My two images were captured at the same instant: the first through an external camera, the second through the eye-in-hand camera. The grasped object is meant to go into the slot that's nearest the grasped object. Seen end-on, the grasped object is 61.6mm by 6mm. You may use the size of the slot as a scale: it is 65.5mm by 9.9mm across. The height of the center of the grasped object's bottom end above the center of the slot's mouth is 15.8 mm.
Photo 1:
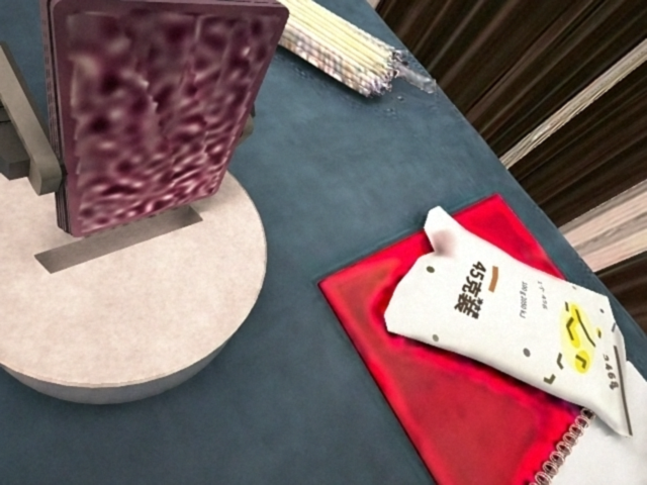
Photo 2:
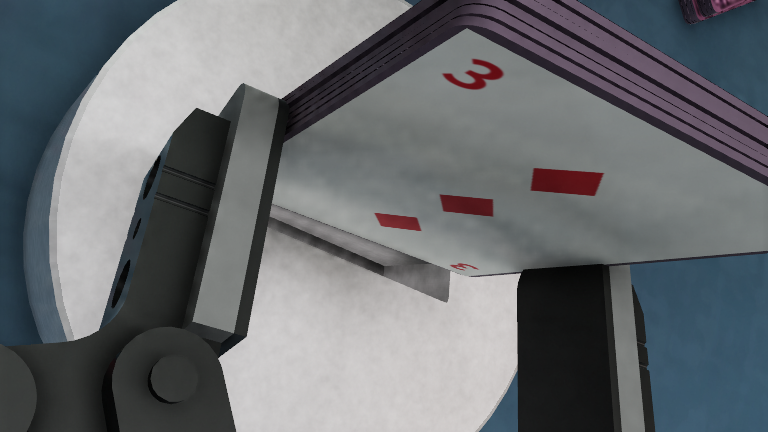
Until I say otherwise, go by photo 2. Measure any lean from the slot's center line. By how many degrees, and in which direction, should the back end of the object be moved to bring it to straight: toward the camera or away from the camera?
4°, away from the camera

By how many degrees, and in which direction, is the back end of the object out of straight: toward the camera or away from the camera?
4°, toward the camera

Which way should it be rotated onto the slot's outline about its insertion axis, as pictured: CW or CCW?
CW

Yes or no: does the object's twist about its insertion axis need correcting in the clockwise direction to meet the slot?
Yes

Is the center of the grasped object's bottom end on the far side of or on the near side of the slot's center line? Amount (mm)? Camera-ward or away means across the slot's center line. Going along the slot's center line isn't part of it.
Near side, 6.0 mm

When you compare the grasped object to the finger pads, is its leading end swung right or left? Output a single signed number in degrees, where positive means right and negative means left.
1

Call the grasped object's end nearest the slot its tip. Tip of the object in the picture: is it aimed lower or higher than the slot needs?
lower

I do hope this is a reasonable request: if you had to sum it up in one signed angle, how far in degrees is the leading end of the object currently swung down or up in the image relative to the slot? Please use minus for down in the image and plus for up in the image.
-2°
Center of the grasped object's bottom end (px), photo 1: [145, 211]
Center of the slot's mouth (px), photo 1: [127, 235]
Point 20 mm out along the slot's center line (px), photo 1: [127, 211]
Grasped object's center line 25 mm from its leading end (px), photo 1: [153, 173]
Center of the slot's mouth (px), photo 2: [341, 235]
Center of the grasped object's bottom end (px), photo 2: [349, 218]
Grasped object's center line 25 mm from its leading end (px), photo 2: [407, 203]
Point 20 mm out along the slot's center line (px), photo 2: [387, 229]
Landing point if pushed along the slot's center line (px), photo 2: [315, 224]
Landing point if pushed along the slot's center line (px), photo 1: [143, 230]

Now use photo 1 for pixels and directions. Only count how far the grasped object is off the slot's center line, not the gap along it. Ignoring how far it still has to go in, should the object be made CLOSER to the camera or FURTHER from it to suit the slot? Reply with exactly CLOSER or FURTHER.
CLOSER
